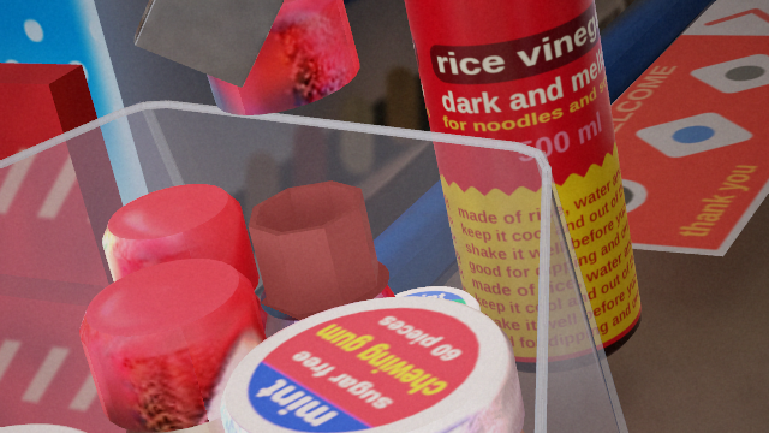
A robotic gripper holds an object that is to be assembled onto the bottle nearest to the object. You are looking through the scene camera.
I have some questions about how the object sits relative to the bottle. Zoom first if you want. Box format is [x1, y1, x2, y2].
[200, 10, 490, 300]
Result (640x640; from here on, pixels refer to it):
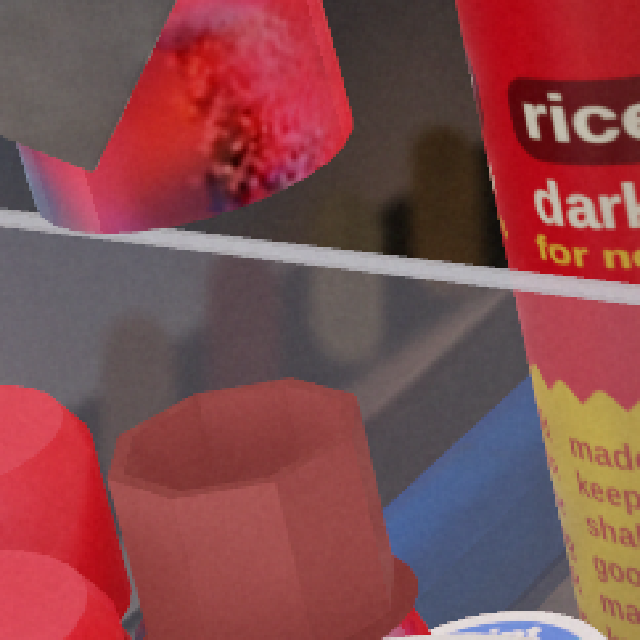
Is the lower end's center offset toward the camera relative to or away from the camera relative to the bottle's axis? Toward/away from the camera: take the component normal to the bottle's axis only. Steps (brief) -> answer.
Lower end at (195, 164), bottle at (233, 436)
Gap along the axis ≈ 23.0 mm
Pushed straight on, it lands at (250, 399)
Its miss has a component of 32.2 px away from the camera
Scale that way ≈ 4.38 px/mm
Offset = 32.2 / 4.38 = 7.4 mm
=> Away
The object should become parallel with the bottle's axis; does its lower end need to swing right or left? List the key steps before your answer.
Lower end at (195, 164)
10 mm back along its center line: (165, 60)
If it were straight, that would be at (169, 58)
The difference has a component of 5.0 px left
At about 11.48 px/mm, that's 5.0 / 11.48 = 0.4 mm
Its back end leans asin(0.4 / 10) = 2° that way, so its lower end points right
=> Left
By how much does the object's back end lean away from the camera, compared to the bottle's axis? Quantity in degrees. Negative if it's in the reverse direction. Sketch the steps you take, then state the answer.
If it were straight, the object would be seen about 71° from end-on
It's seen about 70° from end-on
Its back end leans 71 - 70 = 1° toward the camera, so its lower end points away from the camera
=> -1
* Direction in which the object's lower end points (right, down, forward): [0.24, 0.87, 0.43]
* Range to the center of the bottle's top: 32.7 cm
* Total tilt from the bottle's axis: 3°
